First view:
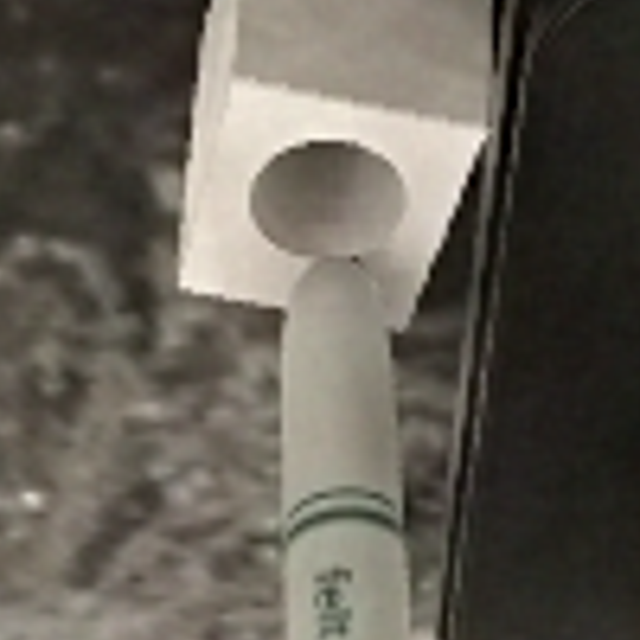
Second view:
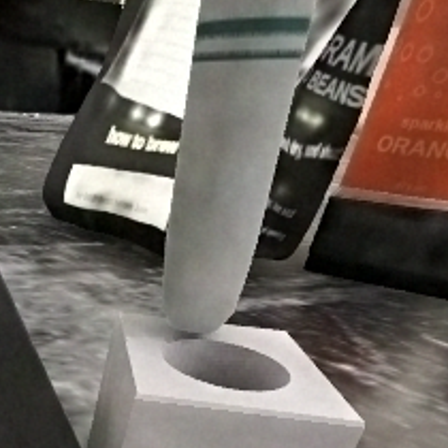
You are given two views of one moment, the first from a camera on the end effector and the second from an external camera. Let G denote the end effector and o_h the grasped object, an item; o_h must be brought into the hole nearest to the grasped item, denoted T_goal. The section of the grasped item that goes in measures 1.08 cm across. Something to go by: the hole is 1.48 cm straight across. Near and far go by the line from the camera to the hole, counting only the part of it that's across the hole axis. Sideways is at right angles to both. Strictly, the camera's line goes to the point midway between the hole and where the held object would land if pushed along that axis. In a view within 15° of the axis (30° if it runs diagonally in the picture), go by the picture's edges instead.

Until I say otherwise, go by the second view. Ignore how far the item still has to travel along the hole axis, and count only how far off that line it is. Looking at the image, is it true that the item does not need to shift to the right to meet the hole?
No

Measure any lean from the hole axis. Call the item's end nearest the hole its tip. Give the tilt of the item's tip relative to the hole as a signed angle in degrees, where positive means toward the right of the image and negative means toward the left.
+5.1°

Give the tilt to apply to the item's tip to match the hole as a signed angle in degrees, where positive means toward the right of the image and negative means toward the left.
-5.1°

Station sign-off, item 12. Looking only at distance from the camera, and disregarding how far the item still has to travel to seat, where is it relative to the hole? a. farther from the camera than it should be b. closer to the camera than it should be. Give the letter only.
a

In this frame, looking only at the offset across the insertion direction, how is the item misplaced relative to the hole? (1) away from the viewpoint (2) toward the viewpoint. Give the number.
1
